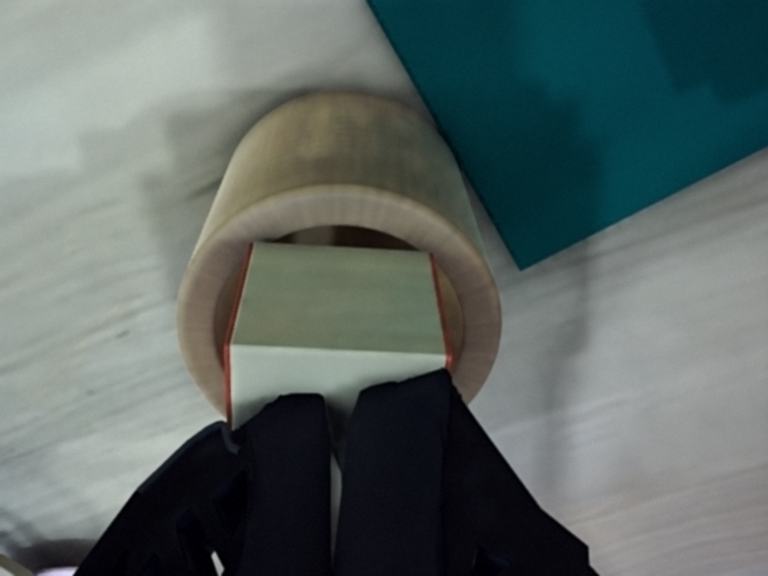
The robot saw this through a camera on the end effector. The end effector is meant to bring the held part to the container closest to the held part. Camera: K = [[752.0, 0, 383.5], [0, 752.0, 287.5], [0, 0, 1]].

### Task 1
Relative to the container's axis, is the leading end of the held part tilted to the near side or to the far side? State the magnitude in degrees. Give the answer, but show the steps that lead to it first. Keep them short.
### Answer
Leading end at (337, 318)
20 mm back along its center line: (335, 392)
If it were straight, that would be at (334, 389)
The difference has a component of 3.0 px to the far side
At about 5.26 px/mm, that's 3.0 / 5.26 = 0.6 mm
Its tail end leans asin(0.6 / 20) = 2° that way, so its leading end points to the near side
Answer: Near side, 2°

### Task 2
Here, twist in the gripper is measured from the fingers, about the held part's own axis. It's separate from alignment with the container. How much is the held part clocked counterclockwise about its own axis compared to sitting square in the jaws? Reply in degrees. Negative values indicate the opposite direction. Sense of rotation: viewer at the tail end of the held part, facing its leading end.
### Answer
-11

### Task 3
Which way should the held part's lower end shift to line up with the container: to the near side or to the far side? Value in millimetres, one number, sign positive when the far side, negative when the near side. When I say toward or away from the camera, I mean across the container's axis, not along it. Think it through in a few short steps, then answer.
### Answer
Leading end at (337, 318), container at (340, 338)
Gap along the axis ≈ 1.0 mm
Pushed straight in, it lands at (337, 315)
Its miss has a component of 23.1 px to the near side
Scale that way ≈ 4.74 px/mm
Offset = 23.1 / 4.74 = 4.9 mm
Answer: 4.9
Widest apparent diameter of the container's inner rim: 249 px
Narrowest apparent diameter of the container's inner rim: 206 px
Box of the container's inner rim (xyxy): [214, 226, 463, 433]
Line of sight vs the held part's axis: 34°
